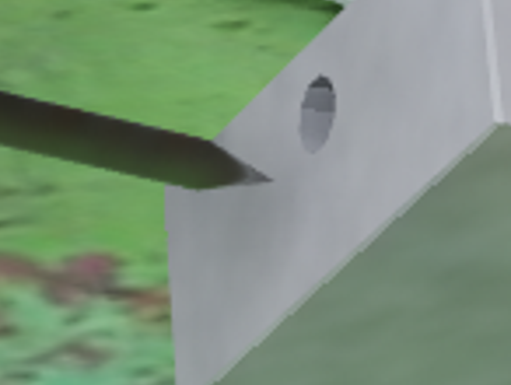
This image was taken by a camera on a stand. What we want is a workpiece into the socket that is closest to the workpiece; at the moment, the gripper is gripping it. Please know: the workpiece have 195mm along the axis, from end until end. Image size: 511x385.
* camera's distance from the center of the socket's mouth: 56.3 cm
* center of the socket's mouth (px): [317, 114]
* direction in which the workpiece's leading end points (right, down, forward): [0.87, 0.21, 0.45]
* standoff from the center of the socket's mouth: 4.7 mm

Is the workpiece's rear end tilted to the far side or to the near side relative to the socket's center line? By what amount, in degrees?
6° to the near side
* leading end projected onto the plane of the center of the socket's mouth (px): [312, 188]
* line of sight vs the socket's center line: 64°
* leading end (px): [275, 181]

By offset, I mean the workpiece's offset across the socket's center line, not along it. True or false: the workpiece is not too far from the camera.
True

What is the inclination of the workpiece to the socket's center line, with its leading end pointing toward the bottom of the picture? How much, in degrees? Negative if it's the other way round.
3
